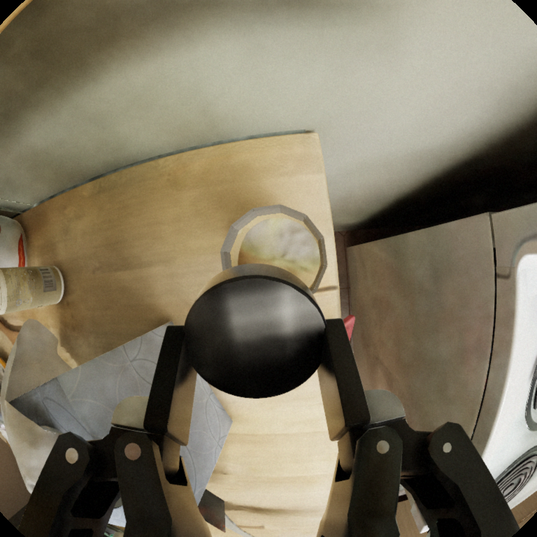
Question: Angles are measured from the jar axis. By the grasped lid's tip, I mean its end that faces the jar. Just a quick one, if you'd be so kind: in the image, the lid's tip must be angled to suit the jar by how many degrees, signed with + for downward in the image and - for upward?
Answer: +13.1°
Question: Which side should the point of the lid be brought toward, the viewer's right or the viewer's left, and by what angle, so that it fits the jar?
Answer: The viewer's right, 7.8°
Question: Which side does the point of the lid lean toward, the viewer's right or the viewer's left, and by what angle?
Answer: The viewer's left, 7.8°
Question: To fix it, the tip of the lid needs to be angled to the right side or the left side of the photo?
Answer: It needs to be angled to the right side.
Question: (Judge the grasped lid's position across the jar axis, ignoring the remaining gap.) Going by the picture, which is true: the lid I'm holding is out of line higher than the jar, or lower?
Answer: lower
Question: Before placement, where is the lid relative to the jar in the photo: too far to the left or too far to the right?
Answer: It's too far to the left.
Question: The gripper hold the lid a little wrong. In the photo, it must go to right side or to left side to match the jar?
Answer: Right side
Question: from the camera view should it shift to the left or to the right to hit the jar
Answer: to the right
